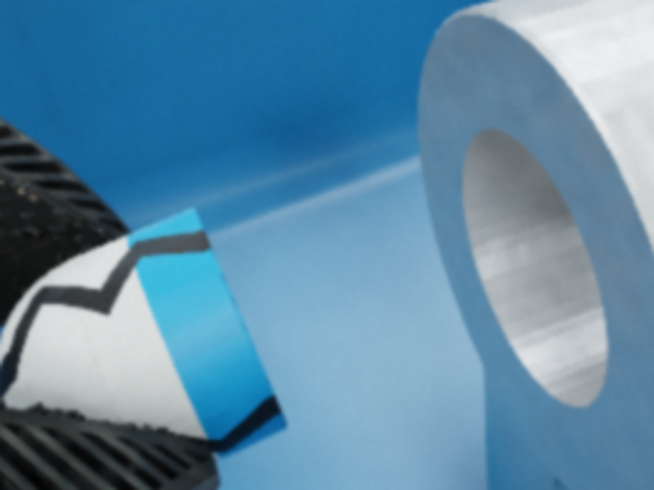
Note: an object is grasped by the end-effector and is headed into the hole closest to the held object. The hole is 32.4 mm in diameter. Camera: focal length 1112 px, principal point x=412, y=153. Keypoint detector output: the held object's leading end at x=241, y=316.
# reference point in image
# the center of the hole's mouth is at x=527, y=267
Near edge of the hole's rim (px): x=586, y=250
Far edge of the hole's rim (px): x=481, y=281
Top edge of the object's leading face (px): x=194, y=208
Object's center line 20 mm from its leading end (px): x=71, y=392
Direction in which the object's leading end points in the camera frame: [0.90, -0.39, 0.20]
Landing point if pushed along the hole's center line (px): x=481, y=234
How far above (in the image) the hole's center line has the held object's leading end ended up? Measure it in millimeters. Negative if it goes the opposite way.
5.5
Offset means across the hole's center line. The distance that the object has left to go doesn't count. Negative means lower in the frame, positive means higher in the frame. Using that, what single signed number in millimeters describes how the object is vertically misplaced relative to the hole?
+5.5 mm
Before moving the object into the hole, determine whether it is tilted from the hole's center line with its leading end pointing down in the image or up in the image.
Up
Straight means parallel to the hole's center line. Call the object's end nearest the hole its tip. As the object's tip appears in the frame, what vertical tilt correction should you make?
Tip tilted down
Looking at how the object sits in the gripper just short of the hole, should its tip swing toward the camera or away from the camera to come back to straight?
Its tip should swing 7.3° away from the camera.
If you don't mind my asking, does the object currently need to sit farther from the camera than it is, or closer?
closer
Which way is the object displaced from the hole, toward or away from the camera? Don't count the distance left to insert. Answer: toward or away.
away
